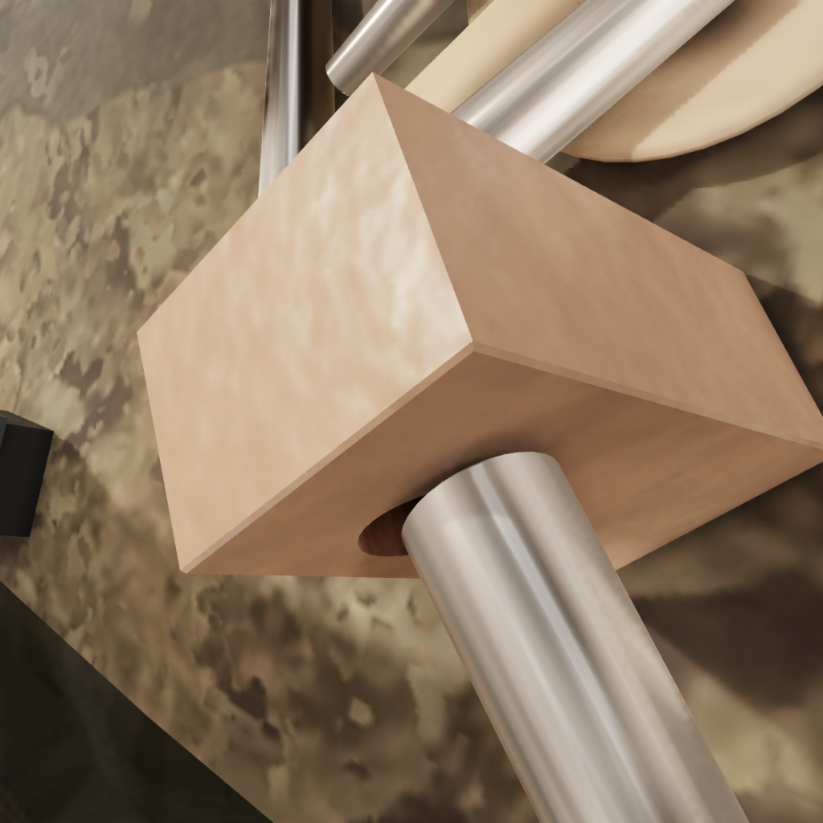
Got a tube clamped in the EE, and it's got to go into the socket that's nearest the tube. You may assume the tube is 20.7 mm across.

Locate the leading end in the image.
(480, 502)

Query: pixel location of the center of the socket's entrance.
(436, 522)

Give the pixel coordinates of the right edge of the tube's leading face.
(558, 466)

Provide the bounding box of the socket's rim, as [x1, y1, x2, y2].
[358, 484, 514, 556]

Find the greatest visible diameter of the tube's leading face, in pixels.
173 px

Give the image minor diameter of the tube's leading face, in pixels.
73 px

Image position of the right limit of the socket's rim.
(513, 496)

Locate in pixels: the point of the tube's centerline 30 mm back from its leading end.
(601, 739)

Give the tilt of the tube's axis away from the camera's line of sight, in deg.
65°

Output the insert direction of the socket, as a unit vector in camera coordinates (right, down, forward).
[-0.28, -0.85, 0.44]

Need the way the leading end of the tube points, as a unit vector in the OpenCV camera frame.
[-0.38, -0.77, 0.52]

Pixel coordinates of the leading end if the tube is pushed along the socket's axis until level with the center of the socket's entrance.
(471, 477)

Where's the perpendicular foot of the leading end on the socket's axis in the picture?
(443, 545)

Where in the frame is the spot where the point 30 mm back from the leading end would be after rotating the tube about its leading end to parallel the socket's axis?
(568, 756)

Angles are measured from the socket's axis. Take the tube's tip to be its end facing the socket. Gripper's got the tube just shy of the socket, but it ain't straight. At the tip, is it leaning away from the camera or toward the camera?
Away

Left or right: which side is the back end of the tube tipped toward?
Right

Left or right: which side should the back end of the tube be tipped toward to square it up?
Left

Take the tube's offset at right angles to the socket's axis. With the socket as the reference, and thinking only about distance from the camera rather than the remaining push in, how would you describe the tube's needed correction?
Further from the camera

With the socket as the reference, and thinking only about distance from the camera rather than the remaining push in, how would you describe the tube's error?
Closer to the camera than the target
